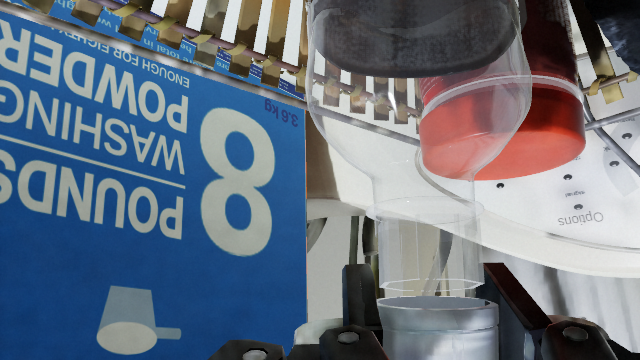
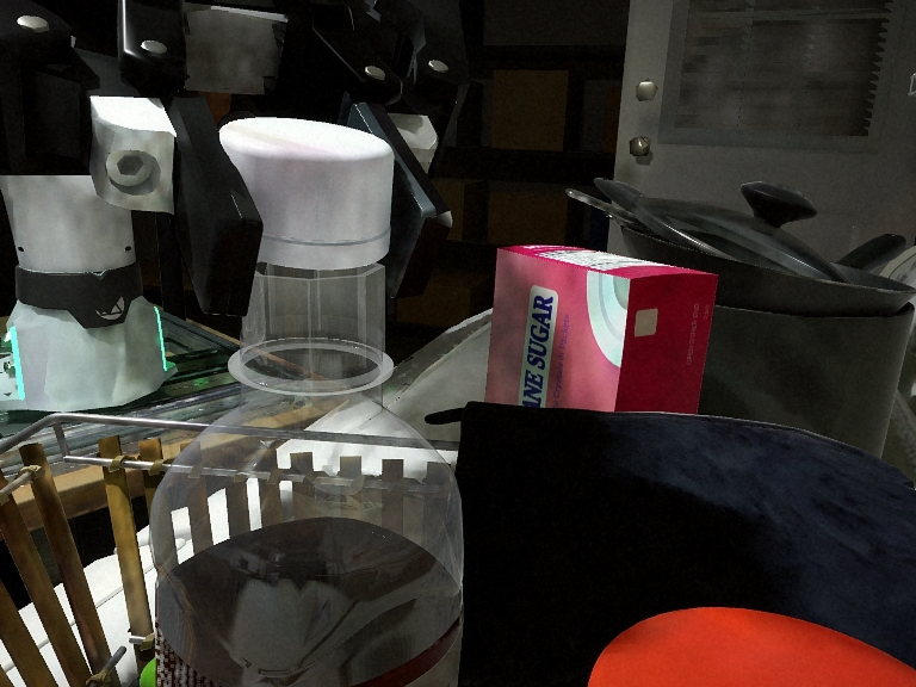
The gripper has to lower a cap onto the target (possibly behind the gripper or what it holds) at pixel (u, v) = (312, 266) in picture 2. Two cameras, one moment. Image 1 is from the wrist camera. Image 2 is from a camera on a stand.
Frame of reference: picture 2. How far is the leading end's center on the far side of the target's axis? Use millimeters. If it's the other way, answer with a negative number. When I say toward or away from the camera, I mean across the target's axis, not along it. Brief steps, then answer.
Picture 2: leading end at (304, 239), target at (312, 266)
Picture 1: leading end at (432, 301), target at (429, 285)
Let g be the gap along the axis, d the offset away from picture 2's camera, and s the offset to the right in picture 2
s ≈ -1.4 mm
In picture 2 it looks 5.0 mm out along the axis: 0.98 g + 0.18 d = 5.0
In picture 1 it looks 0.5 mm across the axis (right is positive): 0.51 d + 0.86 s = 0.5
Solving: g = 4.5 mm, d = 3.3 mm
=> 3.3

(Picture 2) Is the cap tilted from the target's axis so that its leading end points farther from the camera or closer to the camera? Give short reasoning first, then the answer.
If it were straight, the cap would be seen about 81° from end-on
It's seen about 70° from end-on
Its rear end leans 81 - 70 = 11° closer to the camera, so its leading end points farther from the camera
=> Farther

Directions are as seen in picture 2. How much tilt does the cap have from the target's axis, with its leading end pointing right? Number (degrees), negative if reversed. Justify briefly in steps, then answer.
Leading end at (304, 239)
10 mm back along its center line: (307, 187)
If it were straight, that would be at (303, 185)
The difference has a component of 4.4 px right
At about 5.54 px/mm, that's 4.4 / 5.54 = 0.8 mm
Its rear end leans asin(0.8 / 10) = 5° that way, so its leading end points left
=> -5
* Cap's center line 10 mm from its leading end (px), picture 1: (433, 343)
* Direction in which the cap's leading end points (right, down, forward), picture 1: [0.00, -1.00, 0.09]
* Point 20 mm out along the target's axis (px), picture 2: (310, 155)
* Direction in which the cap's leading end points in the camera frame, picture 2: [-0.15, 0.89, 0.44]
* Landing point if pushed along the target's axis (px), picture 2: (305, 262)
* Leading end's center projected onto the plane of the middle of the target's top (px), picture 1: (431, 283)

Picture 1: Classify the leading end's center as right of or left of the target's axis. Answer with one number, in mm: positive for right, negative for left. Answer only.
0.5
